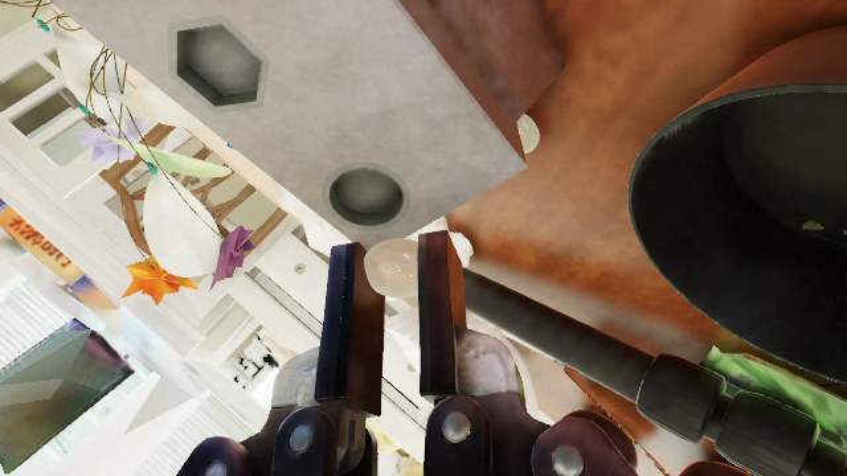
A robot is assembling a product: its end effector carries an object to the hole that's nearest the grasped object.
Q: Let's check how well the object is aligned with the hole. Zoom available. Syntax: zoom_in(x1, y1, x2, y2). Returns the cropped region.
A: zoom_in(250, 130, 510, 390)
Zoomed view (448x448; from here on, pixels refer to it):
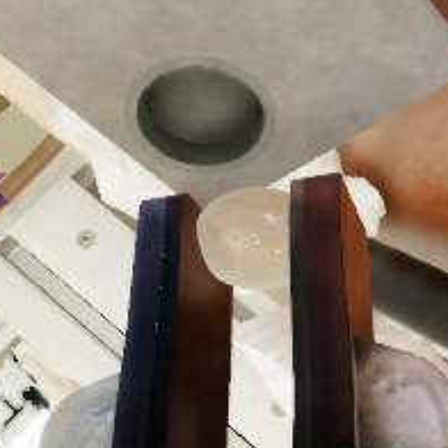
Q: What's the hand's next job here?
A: Swing the object's tail end 8° toward the camera, pivoting on its leading end. Shift the object 1.15 cm left. Then push it straight in.
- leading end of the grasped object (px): [261, 216]
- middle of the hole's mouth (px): [200, 119]
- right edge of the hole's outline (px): [265, 127]
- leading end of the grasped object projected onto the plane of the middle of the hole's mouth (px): [267, 128]
